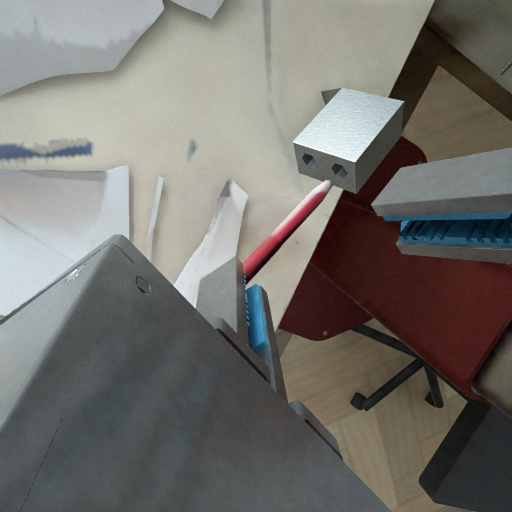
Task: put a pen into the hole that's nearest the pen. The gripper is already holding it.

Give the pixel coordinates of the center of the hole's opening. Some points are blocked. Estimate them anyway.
[339, 170]

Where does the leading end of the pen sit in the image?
[331, 180]

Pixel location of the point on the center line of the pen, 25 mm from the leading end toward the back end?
[304, 209]

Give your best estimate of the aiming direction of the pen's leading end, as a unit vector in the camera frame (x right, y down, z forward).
[0.65, -0.69, 0.31]

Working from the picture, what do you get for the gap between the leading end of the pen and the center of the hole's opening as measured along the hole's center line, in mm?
8.8

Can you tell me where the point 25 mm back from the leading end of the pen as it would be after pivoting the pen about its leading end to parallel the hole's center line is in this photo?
[307, 210]

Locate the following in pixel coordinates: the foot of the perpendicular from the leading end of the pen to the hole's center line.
[331, 180]

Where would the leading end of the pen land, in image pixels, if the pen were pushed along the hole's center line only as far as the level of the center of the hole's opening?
[339, 170]

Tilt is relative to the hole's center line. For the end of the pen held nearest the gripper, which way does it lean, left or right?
left

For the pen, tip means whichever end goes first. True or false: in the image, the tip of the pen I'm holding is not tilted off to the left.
True
